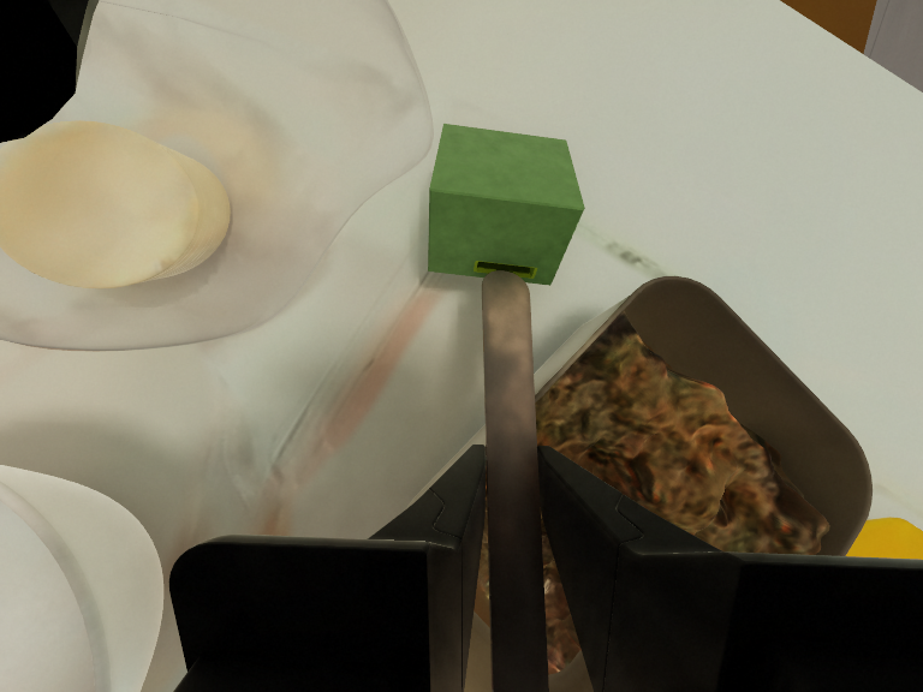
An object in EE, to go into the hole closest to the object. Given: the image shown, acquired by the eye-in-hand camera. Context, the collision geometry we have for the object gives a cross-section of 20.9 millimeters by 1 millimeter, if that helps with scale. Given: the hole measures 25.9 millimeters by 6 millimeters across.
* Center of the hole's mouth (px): [505, 269]
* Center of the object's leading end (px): [505, 271]
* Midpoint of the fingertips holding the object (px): [505, 461]
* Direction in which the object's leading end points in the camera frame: [0.05, -0.83, 0.55]
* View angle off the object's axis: 44°
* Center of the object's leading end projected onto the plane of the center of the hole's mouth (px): [505, 263]
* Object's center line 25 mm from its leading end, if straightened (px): [506, 314]
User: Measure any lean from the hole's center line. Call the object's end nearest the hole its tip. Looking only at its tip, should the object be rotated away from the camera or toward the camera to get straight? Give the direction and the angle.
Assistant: Away from the camera, 2°
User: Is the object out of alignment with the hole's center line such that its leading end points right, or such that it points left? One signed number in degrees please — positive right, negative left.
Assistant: 0
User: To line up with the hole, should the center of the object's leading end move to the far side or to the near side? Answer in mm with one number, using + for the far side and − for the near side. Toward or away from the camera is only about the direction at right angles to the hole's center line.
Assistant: 3.7
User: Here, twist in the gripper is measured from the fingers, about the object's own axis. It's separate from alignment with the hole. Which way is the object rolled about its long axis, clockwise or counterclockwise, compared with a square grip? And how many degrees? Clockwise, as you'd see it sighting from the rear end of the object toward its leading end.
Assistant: 13° clockwise
